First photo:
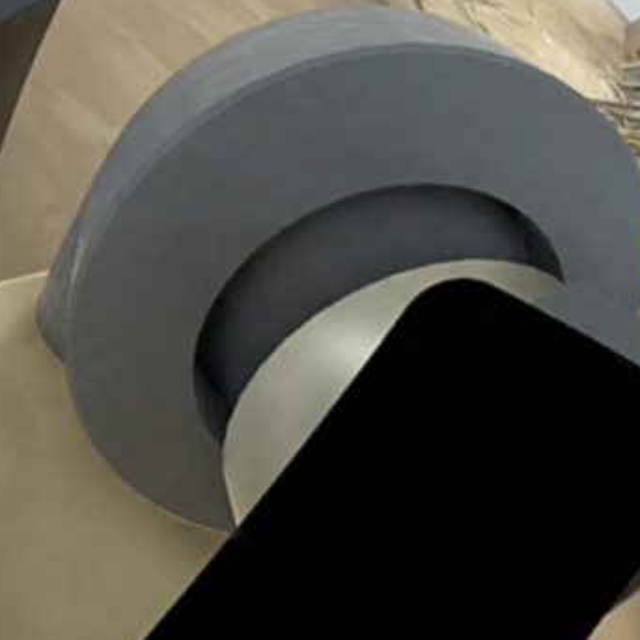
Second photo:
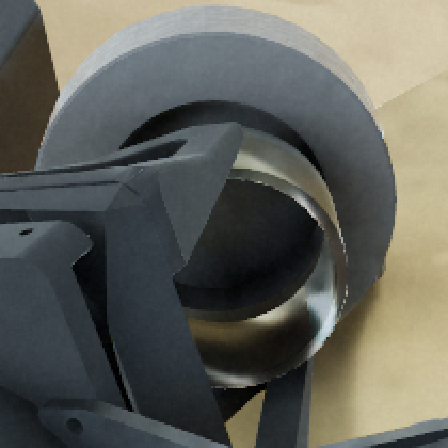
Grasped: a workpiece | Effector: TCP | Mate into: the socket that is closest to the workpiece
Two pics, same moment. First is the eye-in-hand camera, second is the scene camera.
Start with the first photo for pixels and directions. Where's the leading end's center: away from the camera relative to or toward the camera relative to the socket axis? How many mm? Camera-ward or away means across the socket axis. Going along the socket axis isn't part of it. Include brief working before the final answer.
The first photo: leading end at (423, 429), socket at (391, 362)
The second photo: leading end at (224, 231), socket at (215, 208)
Let g be the gap along the axis, d the offset away from the first photo's camera, and s the offset to the right in the first photo
s ≈ 0.0 mm
In the first photo it looks 10.2 mm out along the axis: 0.73 g + 0.69 d = 10.2
In the second photo it looks 2.2 mm across the axis (right is positive): 0.88 d + 0.47 s = 2.2
Solving: g = 11.6 mm, d = 2.5 mm
Answer: 2.5 mm away
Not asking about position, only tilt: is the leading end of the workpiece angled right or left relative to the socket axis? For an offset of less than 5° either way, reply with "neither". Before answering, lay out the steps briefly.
Leading end at (423, 429)
10 mm back along its center line: (452, 484)
If it were straight, that would be at (450, 485)
The difference has a component of 2.3 px right
At about 7.72 px/mm, that's 2.3 / 7.72 = 0.3 mm
Its rear end leans asin(0.3 / 10) = 2° that way, so its leading end points left
Answer: neither
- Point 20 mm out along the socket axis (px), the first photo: (440, 466)
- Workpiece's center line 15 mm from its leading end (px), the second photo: (225, 256)
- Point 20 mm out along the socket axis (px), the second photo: (214, 241)
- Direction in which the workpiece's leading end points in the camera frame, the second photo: [-0.07, -0.37, 0.93]
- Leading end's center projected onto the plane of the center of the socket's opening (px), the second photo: (224, 213)
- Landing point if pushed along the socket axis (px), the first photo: (396, 372)
